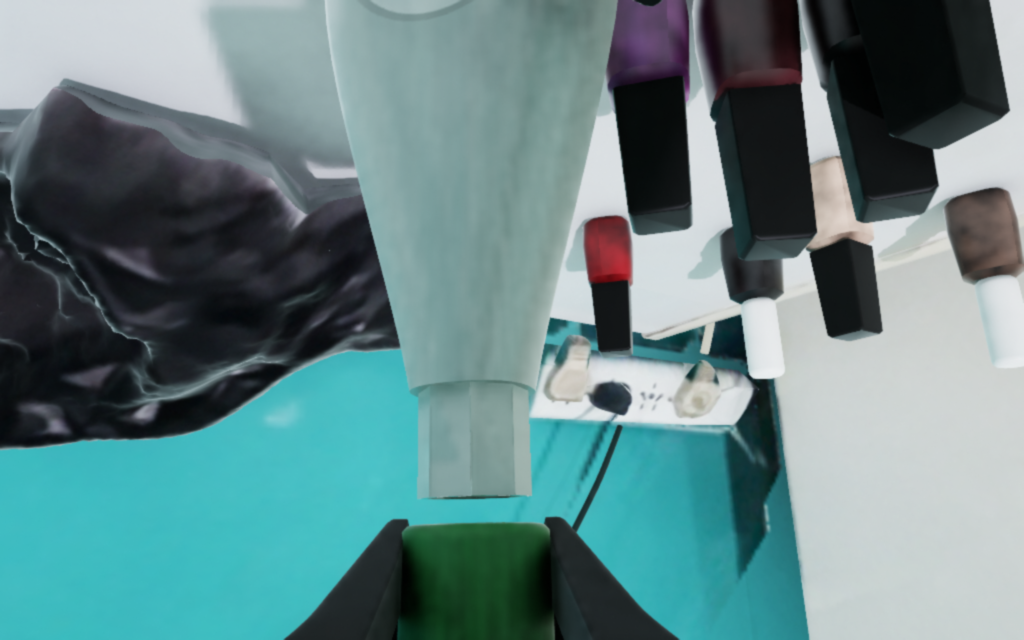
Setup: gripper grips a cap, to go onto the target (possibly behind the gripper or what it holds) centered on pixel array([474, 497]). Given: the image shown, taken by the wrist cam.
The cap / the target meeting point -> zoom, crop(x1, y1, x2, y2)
crop(380, 410, 610, 640)
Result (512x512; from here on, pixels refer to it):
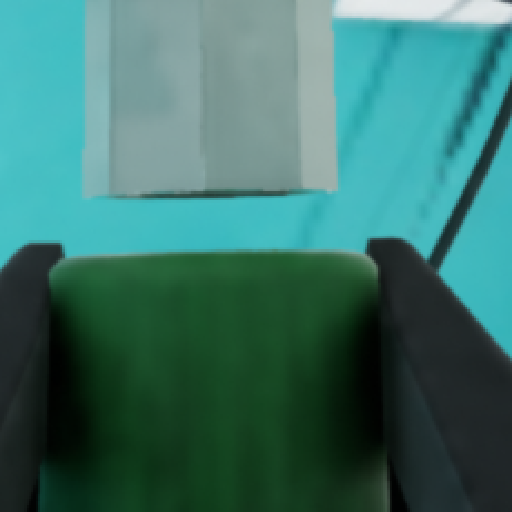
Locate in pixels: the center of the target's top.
(210, 194)
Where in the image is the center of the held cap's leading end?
(213, 254)
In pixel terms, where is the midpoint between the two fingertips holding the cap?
(214, 306)
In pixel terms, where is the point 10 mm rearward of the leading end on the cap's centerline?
(214, 409)
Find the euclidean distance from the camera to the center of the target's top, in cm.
11.2 cm
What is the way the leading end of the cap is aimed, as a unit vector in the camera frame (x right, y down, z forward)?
[-0.02, -0.95, 0.31]
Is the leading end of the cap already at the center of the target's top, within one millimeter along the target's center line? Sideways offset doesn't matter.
no
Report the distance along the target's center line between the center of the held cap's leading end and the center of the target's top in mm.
4.0 mm
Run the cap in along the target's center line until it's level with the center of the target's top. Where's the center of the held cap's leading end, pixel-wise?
(213, 193)
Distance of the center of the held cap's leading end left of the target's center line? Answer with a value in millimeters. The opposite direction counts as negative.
-0.2
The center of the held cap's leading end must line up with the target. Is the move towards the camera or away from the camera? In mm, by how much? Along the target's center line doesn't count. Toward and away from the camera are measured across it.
Unclear from this view: probably between 10.0 mm towards and 9.0 mm away. I'd look again from closer, or from another side.
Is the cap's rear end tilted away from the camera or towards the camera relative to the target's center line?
towards
